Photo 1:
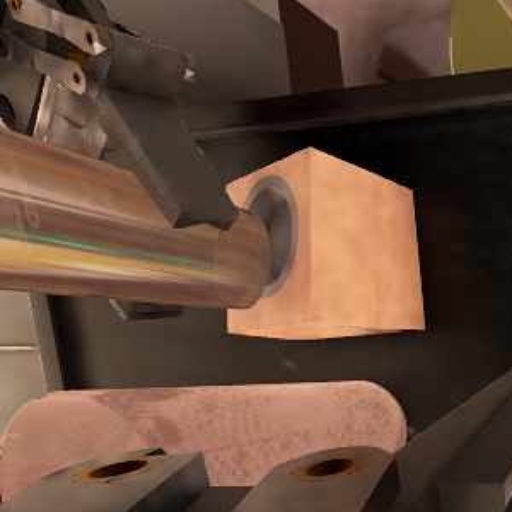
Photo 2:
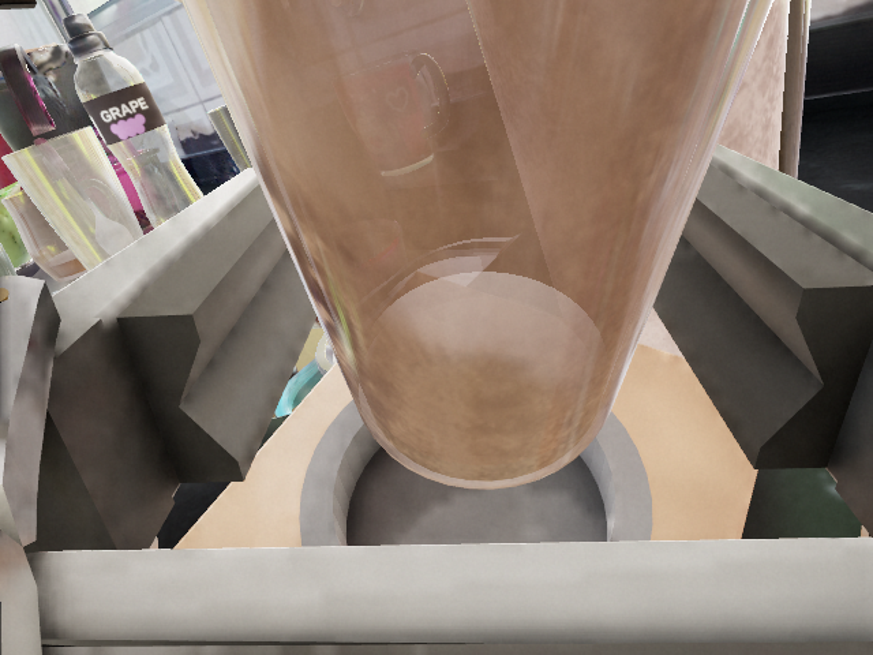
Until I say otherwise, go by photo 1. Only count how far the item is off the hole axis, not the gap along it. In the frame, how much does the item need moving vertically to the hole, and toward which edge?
15.1 mm, toward the top edge
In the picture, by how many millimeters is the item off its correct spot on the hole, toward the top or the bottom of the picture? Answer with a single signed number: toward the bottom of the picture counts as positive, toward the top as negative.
+15.1 mm
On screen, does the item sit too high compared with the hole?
No
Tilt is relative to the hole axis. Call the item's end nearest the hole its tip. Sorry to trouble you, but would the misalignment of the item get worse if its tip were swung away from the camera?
No
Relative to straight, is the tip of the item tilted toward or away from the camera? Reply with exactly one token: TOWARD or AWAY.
TOWARD
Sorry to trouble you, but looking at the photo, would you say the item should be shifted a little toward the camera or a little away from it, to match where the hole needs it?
away
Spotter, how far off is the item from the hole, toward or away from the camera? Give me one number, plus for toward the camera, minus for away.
+10.4 mm
